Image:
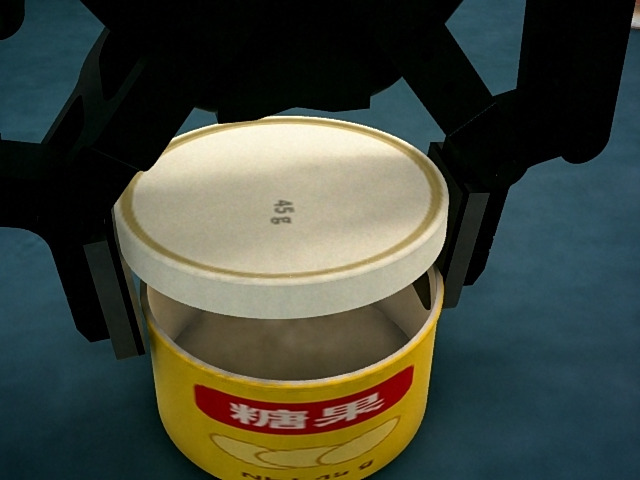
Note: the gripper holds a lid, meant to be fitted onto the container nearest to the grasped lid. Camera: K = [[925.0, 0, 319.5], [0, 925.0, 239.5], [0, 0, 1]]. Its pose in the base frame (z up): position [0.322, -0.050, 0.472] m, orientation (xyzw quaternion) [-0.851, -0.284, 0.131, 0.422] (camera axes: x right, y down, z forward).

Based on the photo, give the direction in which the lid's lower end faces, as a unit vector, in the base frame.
[0.06, -0.06, -1.00]
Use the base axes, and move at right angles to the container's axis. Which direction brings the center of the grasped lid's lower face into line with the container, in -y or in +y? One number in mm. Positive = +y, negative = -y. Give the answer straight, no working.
-2.1
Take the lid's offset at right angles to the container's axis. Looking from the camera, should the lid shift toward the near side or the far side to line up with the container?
Near side
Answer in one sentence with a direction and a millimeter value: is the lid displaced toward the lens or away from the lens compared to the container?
It is displaced 4.3 mm away from the lens.
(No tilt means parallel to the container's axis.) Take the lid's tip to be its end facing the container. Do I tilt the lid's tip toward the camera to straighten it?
No.
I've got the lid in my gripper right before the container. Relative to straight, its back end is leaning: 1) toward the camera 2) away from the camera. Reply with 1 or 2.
2
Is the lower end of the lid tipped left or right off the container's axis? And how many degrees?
right, 1°
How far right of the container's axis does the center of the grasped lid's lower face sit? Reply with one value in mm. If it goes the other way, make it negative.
-2.1
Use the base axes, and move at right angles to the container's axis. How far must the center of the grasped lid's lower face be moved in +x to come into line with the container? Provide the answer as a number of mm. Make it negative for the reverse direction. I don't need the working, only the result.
4.3
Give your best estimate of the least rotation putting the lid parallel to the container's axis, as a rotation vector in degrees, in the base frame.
[3, 4, 0]
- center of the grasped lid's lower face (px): [283, 220]
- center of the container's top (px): [292, 275]
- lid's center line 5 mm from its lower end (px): [282, 201]
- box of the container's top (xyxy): [139, 189, 444, 386]
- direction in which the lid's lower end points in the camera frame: [0.00, 0.84, 0.54]
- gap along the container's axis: 13.1 mm
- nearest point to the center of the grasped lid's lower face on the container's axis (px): [292, 231]
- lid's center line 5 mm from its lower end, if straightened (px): [282, 202]
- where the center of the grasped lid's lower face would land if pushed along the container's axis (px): [283, 263]
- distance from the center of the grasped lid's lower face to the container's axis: 4.8 mm
